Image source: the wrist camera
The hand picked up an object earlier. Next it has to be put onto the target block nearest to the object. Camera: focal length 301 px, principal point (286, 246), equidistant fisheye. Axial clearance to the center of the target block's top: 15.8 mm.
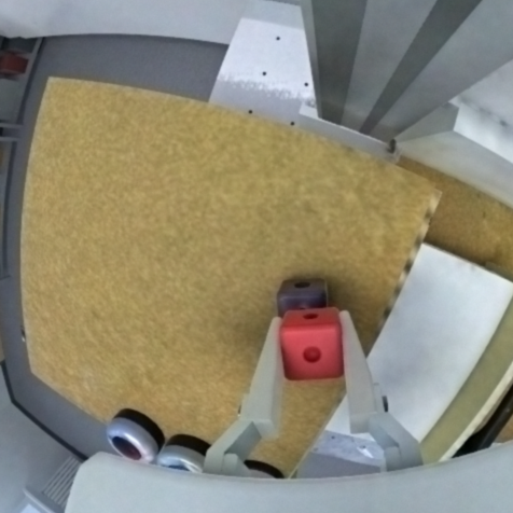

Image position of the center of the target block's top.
(302, 316)
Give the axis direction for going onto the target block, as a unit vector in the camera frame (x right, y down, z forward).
[0.12, -0.20, 0.97]
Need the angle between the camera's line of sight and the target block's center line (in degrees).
25
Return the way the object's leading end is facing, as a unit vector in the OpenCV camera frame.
[0.11, -0.08, 0.99]
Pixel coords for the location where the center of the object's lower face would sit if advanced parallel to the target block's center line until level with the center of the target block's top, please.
(314, 321)
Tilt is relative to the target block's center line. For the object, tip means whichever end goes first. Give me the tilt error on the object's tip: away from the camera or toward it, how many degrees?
Away from the camera, 7°
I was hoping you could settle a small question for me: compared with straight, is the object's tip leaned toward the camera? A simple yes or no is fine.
No
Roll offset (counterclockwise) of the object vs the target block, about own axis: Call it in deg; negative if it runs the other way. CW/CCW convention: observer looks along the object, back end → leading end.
2
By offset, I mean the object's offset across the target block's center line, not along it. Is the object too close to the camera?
No.
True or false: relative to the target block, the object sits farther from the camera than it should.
True
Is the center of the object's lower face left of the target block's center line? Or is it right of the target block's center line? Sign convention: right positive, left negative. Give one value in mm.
9.0
